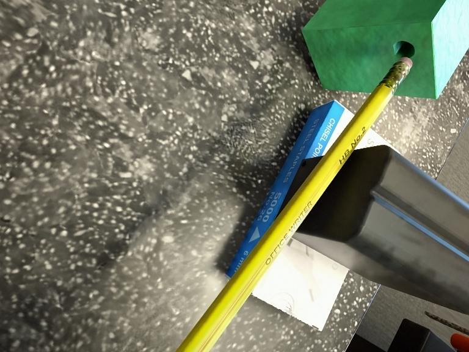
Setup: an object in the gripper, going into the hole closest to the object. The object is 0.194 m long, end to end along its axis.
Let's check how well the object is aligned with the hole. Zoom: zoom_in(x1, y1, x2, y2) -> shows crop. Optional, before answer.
zoom_in(340, 10, 440, 110)
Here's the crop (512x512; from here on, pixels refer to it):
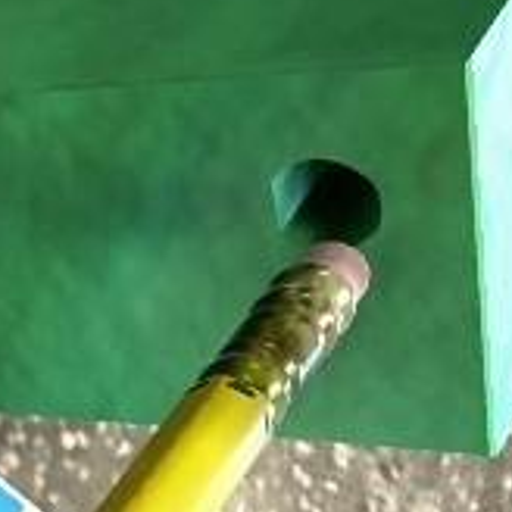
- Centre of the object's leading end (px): (334, 269)
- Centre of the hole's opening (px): (322, 207)
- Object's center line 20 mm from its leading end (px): (227, 413)
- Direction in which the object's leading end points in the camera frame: [0.62, -0.71, 0.33]
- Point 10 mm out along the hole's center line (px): (268, 284)
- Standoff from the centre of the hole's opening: 5.2 mm
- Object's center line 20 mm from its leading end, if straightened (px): (225, 431)
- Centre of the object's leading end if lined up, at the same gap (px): (295, 246)
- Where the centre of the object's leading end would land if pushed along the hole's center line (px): (361, 229)
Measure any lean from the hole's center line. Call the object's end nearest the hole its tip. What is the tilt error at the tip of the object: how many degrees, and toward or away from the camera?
5° away from the camera
